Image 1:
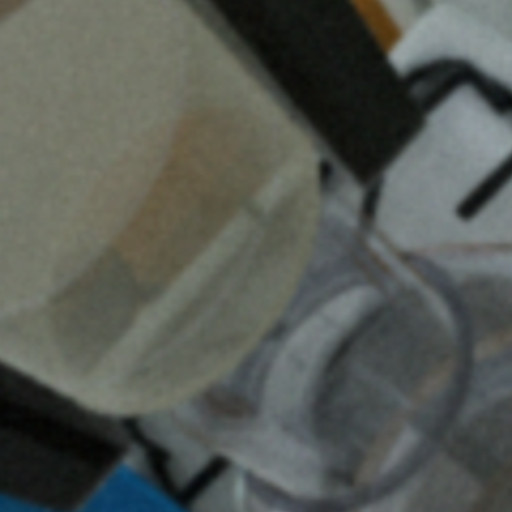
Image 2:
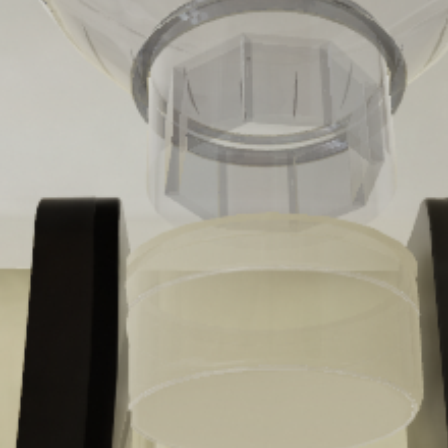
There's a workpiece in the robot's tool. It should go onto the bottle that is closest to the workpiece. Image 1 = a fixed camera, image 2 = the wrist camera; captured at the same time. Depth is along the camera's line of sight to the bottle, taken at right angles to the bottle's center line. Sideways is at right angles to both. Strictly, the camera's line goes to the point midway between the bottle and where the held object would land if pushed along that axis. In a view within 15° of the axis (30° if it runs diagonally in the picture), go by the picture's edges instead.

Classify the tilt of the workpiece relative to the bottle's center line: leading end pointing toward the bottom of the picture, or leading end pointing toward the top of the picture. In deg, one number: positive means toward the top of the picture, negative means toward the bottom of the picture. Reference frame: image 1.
1
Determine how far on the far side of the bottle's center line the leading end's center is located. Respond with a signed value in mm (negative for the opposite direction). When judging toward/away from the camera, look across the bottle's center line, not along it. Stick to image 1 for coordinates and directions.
0.7
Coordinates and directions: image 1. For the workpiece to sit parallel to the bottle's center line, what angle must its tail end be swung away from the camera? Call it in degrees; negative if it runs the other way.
4
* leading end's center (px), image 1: [168, 248]
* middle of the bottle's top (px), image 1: [272, 322]
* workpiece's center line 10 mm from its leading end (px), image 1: [67, 170]
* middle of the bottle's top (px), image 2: [272, 177]
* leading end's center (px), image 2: [270, 280]
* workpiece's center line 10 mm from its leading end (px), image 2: [271, 382]
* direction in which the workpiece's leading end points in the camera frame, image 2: [-0.03, -0.88, 0.47]
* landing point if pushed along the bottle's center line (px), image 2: [266, 174]
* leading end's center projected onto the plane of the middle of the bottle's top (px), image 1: [264, 323]
